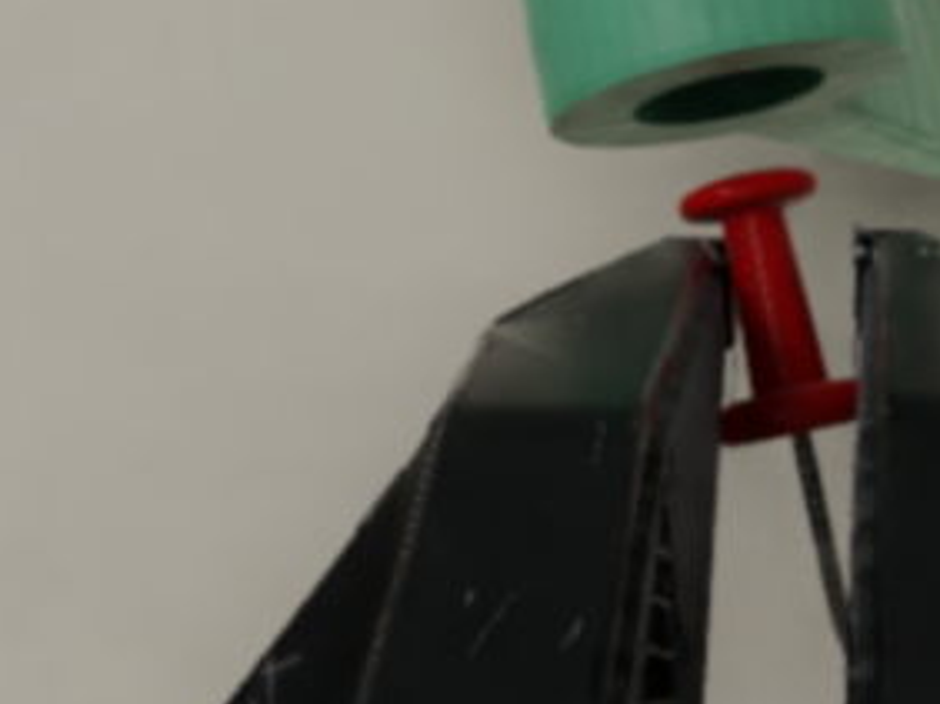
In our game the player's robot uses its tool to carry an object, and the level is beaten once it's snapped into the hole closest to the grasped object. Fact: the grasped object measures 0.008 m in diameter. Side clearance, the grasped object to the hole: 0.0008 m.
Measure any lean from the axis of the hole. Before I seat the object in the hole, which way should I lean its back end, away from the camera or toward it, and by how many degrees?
Toward the camera, by 4 degrees.
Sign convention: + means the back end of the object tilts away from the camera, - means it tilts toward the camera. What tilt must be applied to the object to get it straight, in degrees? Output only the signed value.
-4
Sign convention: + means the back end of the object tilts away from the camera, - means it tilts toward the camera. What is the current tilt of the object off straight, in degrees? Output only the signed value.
+4
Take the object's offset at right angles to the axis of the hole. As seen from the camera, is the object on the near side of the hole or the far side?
far
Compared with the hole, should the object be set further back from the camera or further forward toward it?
Further forward
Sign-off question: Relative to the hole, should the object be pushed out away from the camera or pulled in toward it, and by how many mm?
In toward the camera, 2 mm
